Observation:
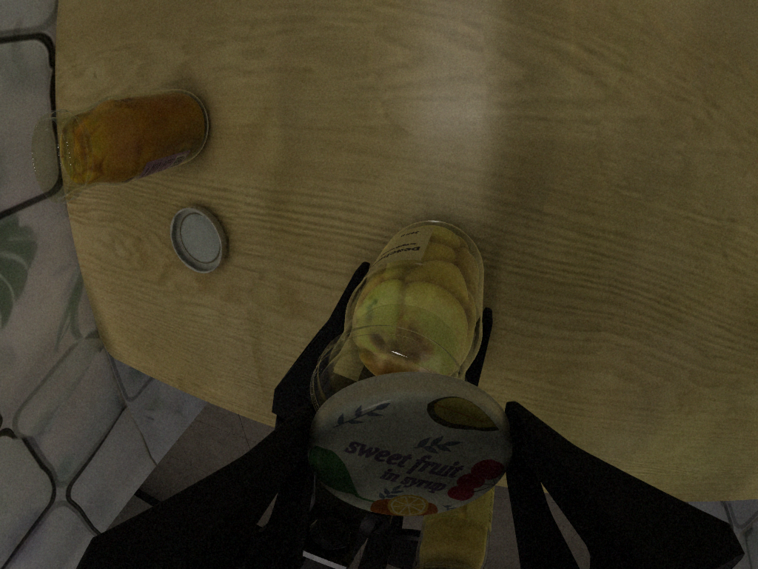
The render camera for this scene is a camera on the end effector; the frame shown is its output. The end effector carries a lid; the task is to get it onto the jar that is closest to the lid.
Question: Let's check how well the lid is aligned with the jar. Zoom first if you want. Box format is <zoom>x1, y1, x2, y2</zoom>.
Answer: <zoom>240, 139, 670, 569</zoom>
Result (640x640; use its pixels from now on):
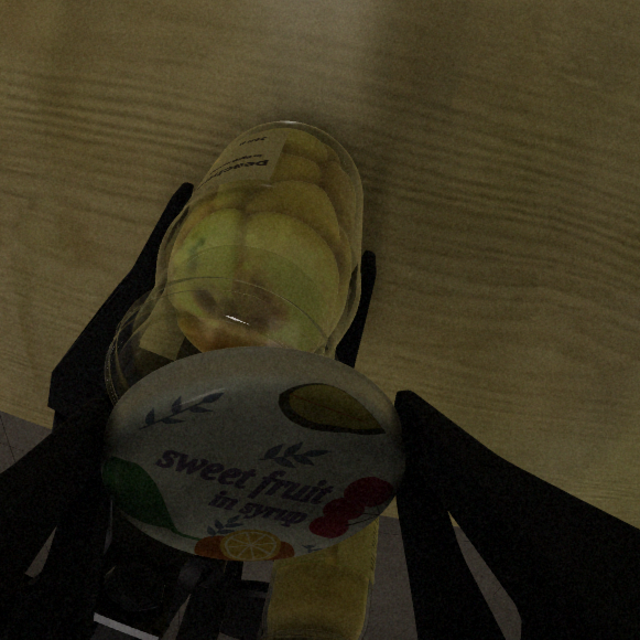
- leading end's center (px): (253, 457)
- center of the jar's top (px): (213, 406)
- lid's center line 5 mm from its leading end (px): (253, 477)
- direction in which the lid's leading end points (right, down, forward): [0.05, -0.44, 0.90]
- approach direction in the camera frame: [0.26, -0.45, 0.86]
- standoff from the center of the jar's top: 15.0 mm
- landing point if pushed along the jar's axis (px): (266, 405)
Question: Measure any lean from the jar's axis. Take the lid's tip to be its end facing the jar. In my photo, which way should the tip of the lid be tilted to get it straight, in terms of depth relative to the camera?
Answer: Toward the camera
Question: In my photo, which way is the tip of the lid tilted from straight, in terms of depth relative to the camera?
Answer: Away from the camera
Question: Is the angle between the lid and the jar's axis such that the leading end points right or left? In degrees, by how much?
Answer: left, 11°
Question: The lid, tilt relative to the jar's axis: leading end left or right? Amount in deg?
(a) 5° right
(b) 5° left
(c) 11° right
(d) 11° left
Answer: d
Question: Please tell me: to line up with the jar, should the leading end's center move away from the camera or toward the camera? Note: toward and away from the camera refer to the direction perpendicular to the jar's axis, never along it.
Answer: away
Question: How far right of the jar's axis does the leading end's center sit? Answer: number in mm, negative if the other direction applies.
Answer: +11.3
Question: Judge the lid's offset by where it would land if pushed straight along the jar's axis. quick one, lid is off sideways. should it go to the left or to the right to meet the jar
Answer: to the left
